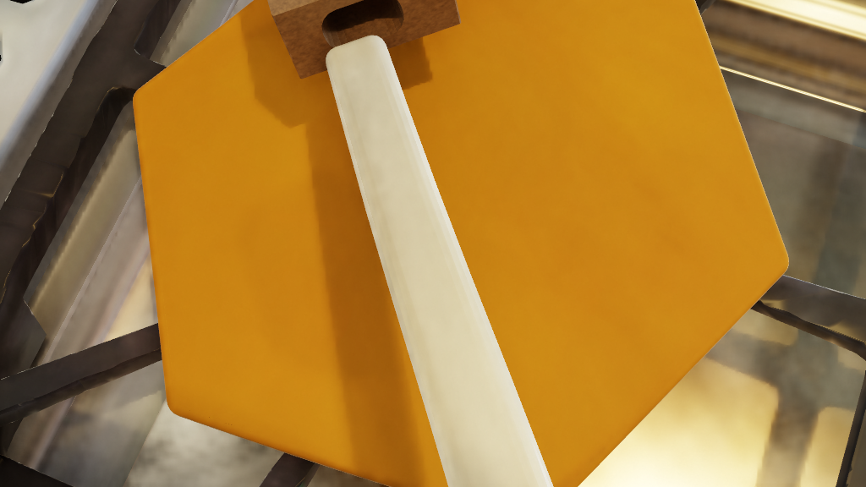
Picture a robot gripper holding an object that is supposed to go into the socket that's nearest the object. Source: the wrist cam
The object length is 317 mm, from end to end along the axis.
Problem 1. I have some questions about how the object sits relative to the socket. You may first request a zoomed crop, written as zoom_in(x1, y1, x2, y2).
zoom_in(250, 0, 510, 260)
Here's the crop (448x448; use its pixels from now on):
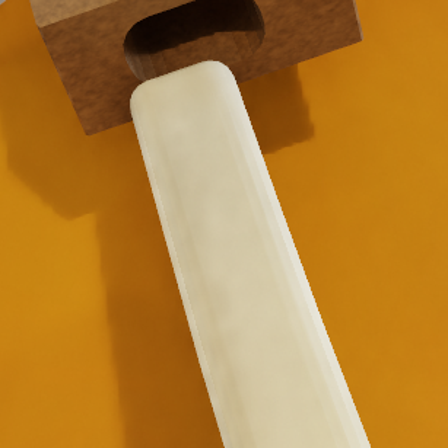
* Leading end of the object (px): (179, 85)
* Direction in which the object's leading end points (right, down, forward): [-0.23, -0.68, 0.69]
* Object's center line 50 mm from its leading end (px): (255, 315)
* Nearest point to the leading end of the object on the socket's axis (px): (204, 65)
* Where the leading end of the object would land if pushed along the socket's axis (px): (170, 59)
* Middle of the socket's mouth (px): (194, 39)

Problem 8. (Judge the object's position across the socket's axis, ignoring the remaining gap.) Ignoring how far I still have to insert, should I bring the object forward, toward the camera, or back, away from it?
I should bring it forward.

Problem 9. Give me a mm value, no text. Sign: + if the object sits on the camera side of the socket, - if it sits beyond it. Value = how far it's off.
-2.0
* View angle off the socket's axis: 43°
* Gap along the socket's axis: 5.5 mm

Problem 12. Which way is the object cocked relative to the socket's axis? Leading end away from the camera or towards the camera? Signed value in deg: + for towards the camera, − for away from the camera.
-10

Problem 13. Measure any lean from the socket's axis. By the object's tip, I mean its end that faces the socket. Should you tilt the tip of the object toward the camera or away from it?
toward
